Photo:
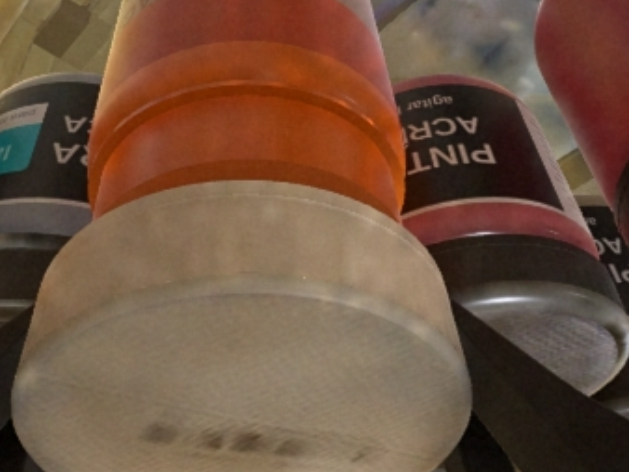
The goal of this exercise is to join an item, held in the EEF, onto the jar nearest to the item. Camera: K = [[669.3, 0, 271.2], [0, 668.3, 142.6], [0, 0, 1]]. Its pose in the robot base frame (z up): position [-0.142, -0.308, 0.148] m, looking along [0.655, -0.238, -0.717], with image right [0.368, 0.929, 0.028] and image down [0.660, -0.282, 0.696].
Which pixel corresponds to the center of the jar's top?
(248, 269)

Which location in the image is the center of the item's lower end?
(244, 330)

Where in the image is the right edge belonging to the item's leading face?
(443, 327)

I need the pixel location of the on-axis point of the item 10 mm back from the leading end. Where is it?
(244, 387)

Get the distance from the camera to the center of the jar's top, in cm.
11.7 cm

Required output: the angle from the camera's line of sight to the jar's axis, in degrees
55

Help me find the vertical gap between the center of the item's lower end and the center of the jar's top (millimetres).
11.7

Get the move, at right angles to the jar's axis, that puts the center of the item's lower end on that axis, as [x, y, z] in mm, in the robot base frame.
[0.3, 0.5, 0.0]

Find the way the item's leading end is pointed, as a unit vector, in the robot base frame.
[0.09, -0.04, -1.00]

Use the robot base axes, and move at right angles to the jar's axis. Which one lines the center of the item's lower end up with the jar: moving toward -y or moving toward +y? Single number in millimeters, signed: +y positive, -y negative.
0.5

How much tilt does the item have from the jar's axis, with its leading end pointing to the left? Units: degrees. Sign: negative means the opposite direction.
0

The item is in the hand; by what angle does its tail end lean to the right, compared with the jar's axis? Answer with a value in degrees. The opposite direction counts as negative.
0

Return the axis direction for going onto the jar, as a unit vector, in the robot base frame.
[0.00, 0.00, -1.00]

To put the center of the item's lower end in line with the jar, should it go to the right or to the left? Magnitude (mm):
0.6 mm right

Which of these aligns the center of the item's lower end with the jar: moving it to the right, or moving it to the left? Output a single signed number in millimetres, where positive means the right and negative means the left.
0.6
